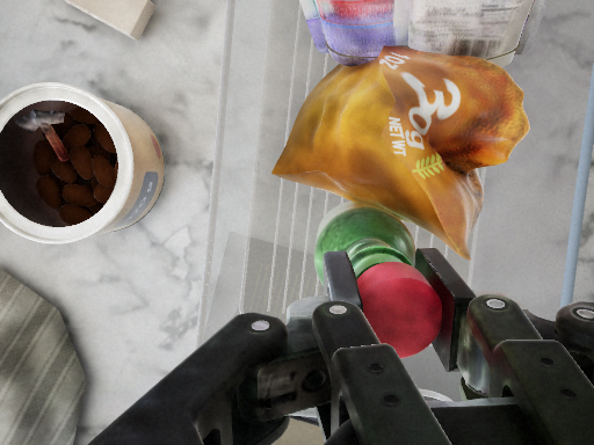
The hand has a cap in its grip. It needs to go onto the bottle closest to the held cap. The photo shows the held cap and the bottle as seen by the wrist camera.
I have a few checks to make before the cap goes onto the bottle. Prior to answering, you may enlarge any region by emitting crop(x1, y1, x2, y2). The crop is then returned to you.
crop(310, 220, 470, 380)
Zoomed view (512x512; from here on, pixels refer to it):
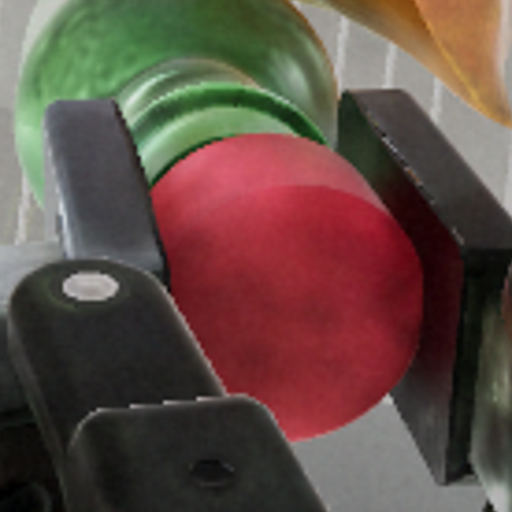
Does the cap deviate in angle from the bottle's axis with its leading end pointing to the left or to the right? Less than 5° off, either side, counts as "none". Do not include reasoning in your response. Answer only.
Left
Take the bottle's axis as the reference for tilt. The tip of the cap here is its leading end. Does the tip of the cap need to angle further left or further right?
Further right
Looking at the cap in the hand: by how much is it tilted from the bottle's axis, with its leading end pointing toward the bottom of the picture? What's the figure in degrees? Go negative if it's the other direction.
-12.3
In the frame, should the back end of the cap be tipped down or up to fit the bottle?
up
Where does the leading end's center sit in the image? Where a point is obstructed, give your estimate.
[254, 254]
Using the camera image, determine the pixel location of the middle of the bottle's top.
[243, 244]
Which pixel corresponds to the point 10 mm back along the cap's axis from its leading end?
[281, 303]
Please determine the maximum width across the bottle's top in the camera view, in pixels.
225
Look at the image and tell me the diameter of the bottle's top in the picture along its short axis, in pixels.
219
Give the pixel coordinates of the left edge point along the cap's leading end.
[123, 259]
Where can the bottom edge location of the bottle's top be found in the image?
[241, 354]
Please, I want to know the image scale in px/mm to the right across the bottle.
10.6
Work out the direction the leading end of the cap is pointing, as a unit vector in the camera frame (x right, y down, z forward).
[-0.07, -0.28, 0.96]
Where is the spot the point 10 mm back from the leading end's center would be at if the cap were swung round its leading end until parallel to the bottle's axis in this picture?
[268, 279]
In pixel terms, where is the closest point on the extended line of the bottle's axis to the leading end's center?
[250, 257]
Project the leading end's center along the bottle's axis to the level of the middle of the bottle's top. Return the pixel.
[246, 240]
